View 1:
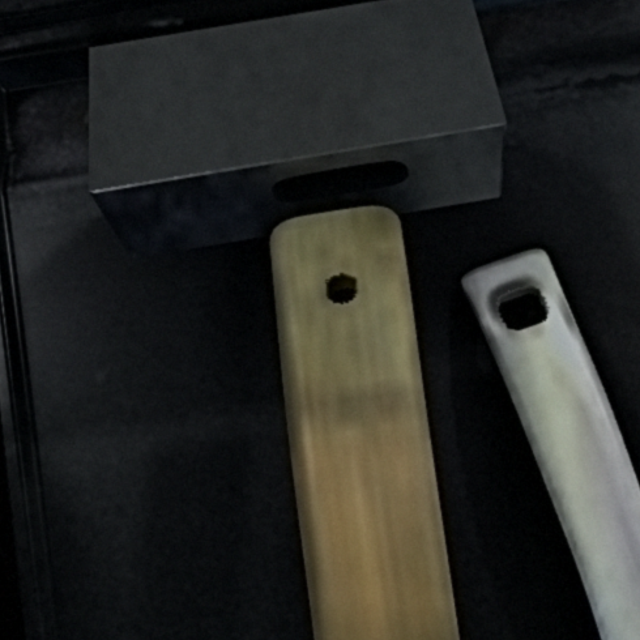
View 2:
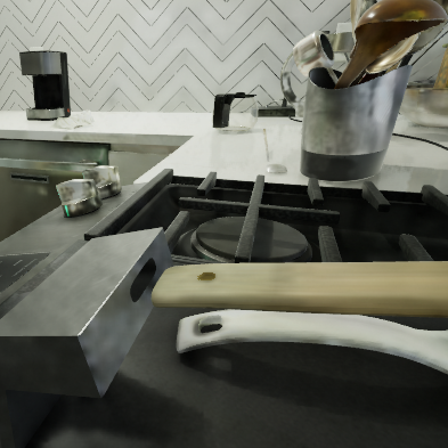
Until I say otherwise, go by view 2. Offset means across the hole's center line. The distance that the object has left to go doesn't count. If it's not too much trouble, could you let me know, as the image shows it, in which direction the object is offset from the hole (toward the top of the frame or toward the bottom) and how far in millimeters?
Toward the bottom of the frame, 3 mm
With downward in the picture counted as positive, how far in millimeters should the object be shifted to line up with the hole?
-3 mm
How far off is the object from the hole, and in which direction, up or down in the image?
3 mm down
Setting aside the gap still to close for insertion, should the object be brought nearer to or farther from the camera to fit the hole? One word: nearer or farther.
farther
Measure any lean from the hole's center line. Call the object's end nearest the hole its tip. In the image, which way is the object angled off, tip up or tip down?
Tip up
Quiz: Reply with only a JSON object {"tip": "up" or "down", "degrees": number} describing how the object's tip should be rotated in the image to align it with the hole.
{"tip": "down", "degrees": 3.7}
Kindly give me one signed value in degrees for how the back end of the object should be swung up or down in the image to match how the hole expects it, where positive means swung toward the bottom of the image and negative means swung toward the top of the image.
-3.7°
